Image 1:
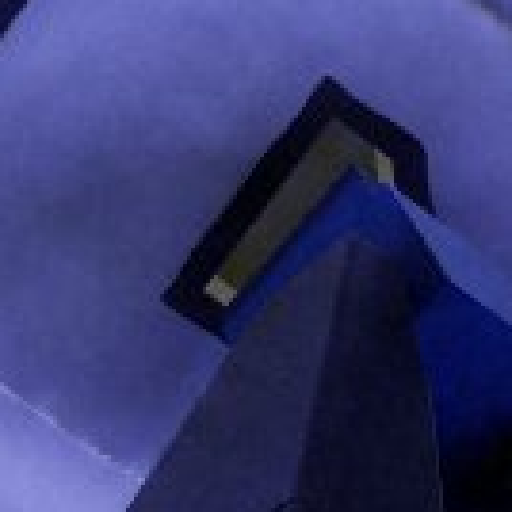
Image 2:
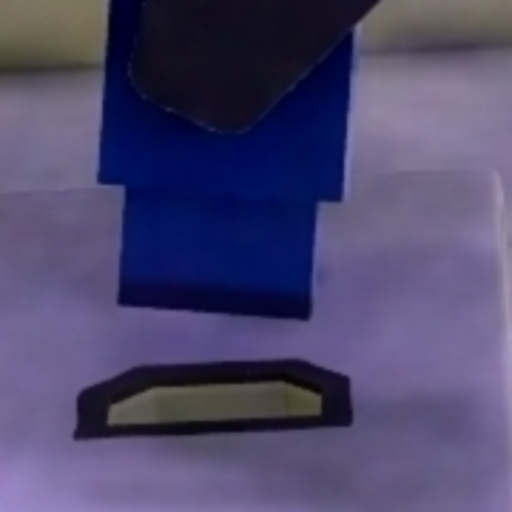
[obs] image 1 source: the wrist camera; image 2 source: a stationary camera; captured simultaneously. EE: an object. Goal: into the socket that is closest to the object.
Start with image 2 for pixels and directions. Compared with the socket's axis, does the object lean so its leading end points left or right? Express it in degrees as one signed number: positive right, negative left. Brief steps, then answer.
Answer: Leading end at (216, 307)
10 mm back along its center line: (224, 190)
If it were straight, that would be at (208, 197)
The difference has a component of 16.5 px right
At about 11.75 px/mm, that's 16.5 / 11.75 = 1.4 mm
Its back end leans asin(1.4 / 10) = 8° that way, so its leading end points left
So: -8
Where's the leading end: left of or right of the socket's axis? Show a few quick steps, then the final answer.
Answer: Leading end at (216, 307), socket at (215, 397)
Gap along the axis ≈ 8.3 mm
Pushed straight in, it lands at (223, 396)
Its miss has a component of 8.3 px right
Scale that way ≈ 11.62 px/mm
Offset = 8.3 / 11.62 = 0.7 mm
So: Right
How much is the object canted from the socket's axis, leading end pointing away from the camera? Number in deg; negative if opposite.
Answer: -14
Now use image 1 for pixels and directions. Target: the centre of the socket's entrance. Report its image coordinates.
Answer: (314, 237)
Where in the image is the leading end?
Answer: (320, 265)
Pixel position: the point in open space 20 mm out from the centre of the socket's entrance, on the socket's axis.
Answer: (343, 290)
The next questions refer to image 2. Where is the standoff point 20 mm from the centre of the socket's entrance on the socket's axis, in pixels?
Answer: (198, 179)
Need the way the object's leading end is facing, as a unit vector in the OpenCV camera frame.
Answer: [-0.07, 1.00, 0.05]
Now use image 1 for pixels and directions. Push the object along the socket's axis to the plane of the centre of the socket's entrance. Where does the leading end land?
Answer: (309, 244)
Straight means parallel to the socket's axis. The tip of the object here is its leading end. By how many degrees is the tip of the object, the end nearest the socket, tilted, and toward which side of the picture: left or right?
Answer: 7° to the left
